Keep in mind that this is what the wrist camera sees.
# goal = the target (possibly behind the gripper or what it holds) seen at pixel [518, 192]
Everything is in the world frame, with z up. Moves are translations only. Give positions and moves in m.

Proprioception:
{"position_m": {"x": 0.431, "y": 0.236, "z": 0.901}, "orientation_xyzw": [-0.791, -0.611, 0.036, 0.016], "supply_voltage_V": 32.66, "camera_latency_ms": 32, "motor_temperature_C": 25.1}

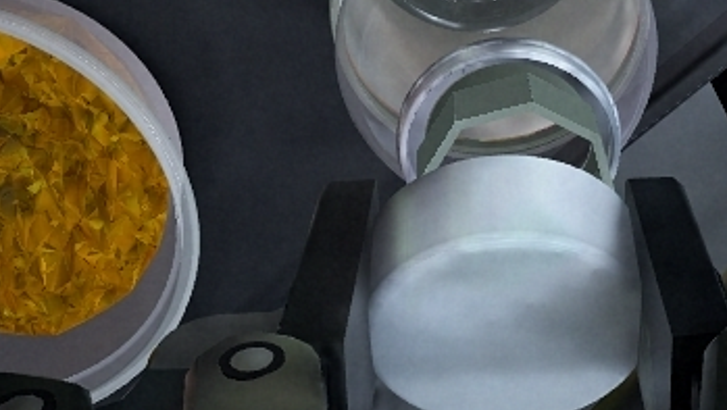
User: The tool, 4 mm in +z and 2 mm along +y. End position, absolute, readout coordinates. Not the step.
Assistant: {"x": 0.431, "y": 0.238, "z": 0.905}
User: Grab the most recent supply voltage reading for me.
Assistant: 32.66 V
